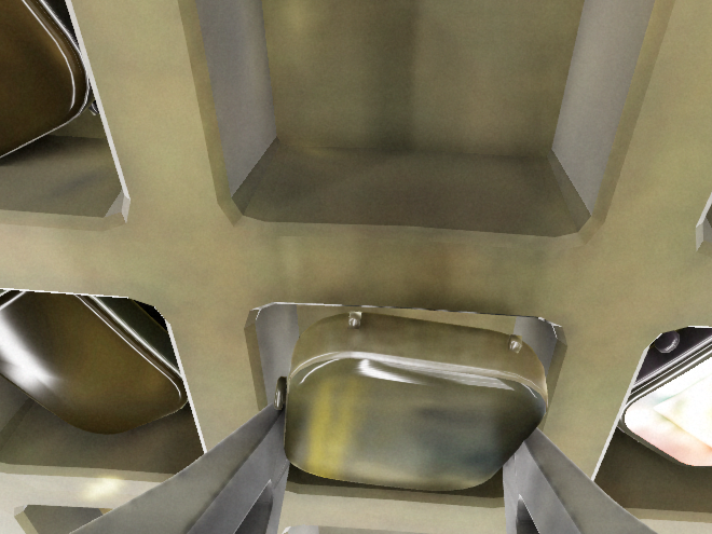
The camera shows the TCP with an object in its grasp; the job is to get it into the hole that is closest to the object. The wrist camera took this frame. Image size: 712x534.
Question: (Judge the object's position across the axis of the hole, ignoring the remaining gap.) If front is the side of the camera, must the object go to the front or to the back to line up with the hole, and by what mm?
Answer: To the back, 21.9 mm.
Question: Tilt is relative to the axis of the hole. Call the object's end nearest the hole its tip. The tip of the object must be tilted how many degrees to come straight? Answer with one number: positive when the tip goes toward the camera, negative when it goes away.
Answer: -13°
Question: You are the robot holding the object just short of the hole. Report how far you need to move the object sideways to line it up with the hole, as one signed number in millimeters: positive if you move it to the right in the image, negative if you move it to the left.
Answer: -0.7 mm
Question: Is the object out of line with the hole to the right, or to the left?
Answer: right
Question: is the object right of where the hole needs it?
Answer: yes
